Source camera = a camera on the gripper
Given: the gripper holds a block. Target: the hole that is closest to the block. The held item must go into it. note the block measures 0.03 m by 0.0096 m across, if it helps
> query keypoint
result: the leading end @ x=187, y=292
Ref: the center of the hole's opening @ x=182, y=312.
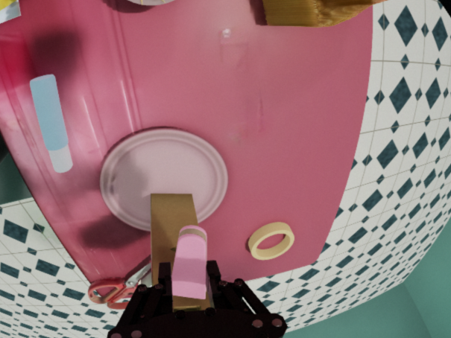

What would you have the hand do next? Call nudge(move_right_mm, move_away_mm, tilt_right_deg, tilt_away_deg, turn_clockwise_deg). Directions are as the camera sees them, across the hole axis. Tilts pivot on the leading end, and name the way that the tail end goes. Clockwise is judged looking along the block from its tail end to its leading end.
nudge(0.3, -14.6, 3, 3, -14)
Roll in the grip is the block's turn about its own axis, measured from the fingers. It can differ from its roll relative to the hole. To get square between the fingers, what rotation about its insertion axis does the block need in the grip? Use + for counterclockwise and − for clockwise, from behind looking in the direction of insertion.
12.1°
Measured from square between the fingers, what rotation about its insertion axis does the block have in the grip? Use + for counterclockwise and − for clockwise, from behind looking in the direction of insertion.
-12.1°
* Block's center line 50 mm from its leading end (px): x=191, y=260
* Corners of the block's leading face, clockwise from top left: x=170, y=285, x=206, y=289, x=205, y=300, x=168, y=294
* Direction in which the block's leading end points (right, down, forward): [-0.01, 0.78, 0.62]
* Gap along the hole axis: 10.5 mm
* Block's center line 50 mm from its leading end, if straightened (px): x=196, y=257
